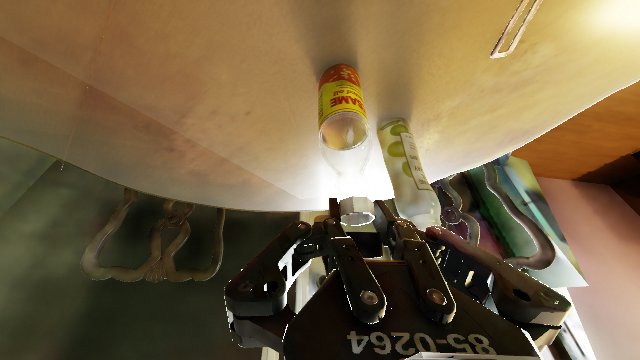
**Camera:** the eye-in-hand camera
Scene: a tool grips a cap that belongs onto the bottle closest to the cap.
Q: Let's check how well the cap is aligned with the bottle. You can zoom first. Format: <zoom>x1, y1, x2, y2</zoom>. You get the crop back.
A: <zoom>320, 180, 420, 280</zoom>
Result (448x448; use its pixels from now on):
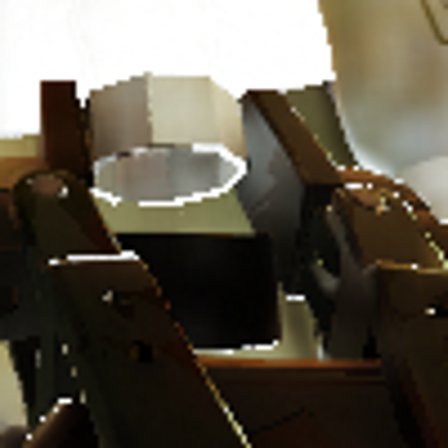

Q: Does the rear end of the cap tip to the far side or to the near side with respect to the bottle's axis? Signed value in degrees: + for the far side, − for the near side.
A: 17

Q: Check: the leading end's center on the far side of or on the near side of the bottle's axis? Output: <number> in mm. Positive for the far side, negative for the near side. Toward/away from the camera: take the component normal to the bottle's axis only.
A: 0
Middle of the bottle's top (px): (164, 176)
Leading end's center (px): (169, 231)
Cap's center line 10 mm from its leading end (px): (171, 292)
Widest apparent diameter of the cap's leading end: 204 px
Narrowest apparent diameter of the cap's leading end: 1 px
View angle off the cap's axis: 90°
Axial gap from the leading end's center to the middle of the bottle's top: 10 mm
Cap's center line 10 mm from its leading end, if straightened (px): (176, 290)
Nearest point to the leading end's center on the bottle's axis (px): (171, 231)
